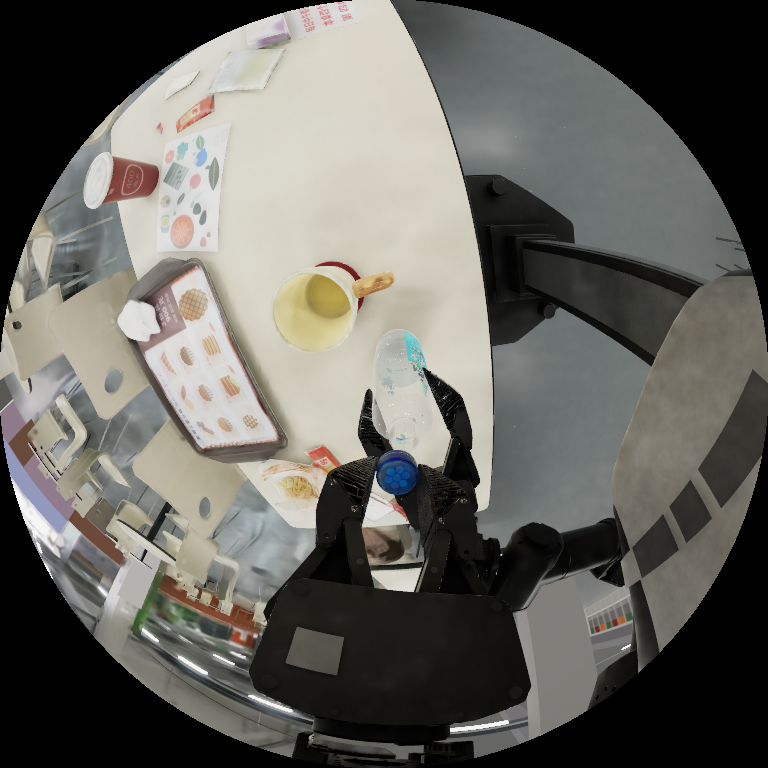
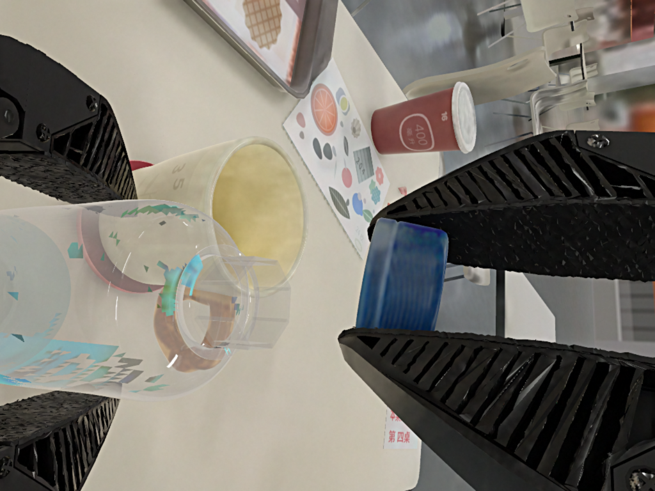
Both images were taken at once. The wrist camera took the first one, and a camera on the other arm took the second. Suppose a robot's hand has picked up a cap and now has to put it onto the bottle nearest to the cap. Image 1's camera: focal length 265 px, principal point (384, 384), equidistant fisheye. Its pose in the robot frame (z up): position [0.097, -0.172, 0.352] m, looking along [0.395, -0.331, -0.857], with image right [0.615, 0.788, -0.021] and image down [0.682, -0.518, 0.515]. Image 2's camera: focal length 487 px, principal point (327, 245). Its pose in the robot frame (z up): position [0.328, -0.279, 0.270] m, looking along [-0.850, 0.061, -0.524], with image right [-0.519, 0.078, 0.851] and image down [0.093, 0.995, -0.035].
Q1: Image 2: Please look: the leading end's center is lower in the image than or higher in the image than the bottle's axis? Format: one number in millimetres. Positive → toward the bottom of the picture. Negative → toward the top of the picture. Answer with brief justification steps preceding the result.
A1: Leading end at (367, 281), bottle at (263, 303)
Gap along the axis ≈ 29.2 mm
Pushed straight on, it lands at (271, 280)
Its miss has a component of 22.4 px toward the top of the picture
Scale that way ≈ 3.74 px/mm
Offset = 22.4 / 3.74 = 6.0 mm
Answer: -6.0

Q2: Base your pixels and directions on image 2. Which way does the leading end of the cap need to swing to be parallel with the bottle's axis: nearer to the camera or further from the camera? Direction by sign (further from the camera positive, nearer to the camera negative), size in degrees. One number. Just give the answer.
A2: +23

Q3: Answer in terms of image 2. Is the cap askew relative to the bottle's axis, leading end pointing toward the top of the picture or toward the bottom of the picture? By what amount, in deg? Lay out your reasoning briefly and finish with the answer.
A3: Leading end at (367, 281)
10 mm back along its center line: (409, 289)
If it were straight, that would be at (406, 281)
The difference has a component of 7.4 px toward the bottom of the picture
At about 4.3 px/mm, that's 7.4 / 4.3 = 1.7 mm
Its rear end leans asin(1.7 / 10) = 10° that way, so its leading end points toward the top of the picture
Answer: Up, 10°

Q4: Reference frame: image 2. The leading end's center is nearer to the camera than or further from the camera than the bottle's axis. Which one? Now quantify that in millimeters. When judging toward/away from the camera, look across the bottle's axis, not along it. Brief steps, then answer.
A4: Image 2: leading end at (367, 281), bottle at (263, 303)
Image 1: leading end at (397, 468), bottle at (404, 442)
Let g be the gap along the axis, d the offset away from image 2's camera, and s the offset downward in image 2
s ≈ -6.0 mm
In image 2 it looks 24.5 mm out along the axis: 0.78 g + 0.63 d + 0.02 s = 24.5
In image 1 it looks 19.7 mm out along the axis: 0.69 g - 0.67 d - 0.27 s = 19.7
Solving: g = 29.1 mm, d = 3.0 mm
Answer: Further, 3.0 mm

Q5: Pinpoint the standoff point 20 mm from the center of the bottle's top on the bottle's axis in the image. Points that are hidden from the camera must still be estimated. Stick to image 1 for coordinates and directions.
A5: (405, 459)

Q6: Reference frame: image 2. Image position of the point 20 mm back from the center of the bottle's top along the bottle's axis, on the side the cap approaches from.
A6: (327, 305)

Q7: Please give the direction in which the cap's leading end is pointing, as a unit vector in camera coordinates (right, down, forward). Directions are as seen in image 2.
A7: [-0.97, -0.17, 0.17]

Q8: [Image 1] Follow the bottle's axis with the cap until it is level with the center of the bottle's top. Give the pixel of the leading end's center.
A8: (396, 442)
